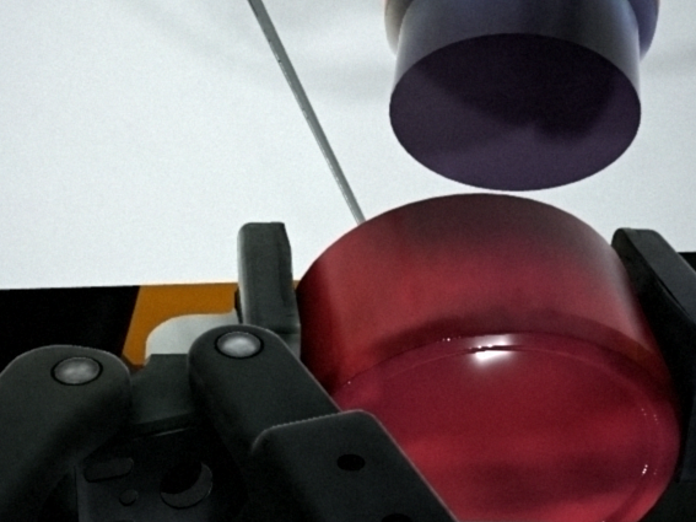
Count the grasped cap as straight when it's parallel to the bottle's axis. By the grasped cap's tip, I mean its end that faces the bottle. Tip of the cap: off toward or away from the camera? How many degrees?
Away, 19°

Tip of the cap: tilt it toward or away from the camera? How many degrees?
Toward, 19°

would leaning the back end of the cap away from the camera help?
yes

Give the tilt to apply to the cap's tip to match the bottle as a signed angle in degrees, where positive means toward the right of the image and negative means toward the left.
+11°

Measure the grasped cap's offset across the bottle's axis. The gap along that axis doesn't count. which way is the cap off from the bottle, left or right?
left

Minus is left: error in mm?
-6.5 mm

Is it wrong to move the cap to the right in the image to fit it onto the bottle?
No
